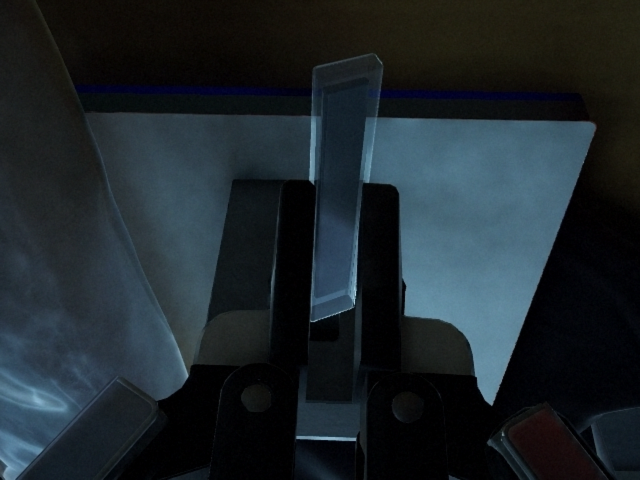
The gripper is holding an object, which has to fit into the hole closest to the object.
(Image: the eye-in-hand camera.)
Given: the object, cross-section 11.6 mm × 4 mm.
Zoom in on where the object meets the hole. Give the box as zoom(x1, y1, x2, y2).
zoom(260, 150, 470, 360)
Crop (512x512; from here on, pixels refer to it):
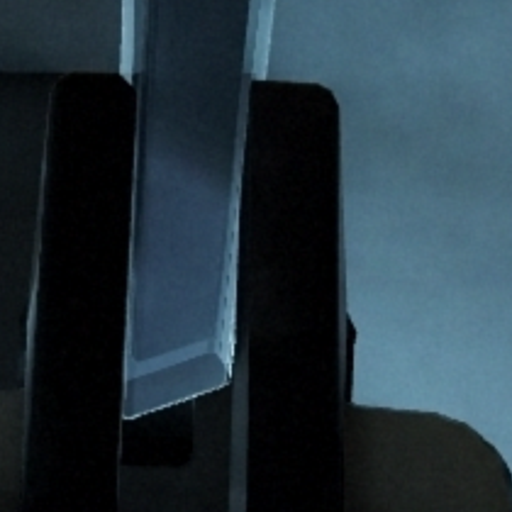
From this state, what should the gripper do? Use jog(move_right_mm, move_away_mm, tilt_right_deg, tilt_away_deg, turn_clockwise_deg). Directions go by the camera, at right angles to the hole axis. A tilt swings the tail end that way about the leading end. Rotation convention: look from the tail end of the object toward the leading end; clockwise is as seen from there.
jog(-6.4, 1.0, -5, -1, 27)
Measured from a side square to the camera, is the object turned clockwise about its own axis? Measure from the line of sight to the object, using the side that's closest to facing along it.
no
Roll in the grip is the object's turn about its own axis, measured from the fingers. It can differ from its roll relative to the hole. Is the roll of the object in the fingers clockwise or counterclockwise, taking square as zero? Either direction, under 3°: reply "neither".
counterclockwise
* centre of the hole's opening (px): (107, 423)
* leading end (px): (169, 390)
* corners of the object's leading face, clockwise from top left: (106, 393), (214, 356), (232, 387), (123, 425)
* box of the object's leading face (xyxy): [106, 356, 232, 425]
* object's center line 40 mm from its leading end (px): (192, 99)
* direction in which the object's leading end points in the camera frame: [-0.03, 0.65, 0.76]
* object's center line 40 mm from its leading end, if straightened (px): (149, 109)
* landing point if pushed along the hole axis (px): (172, 425)
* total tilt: 5°
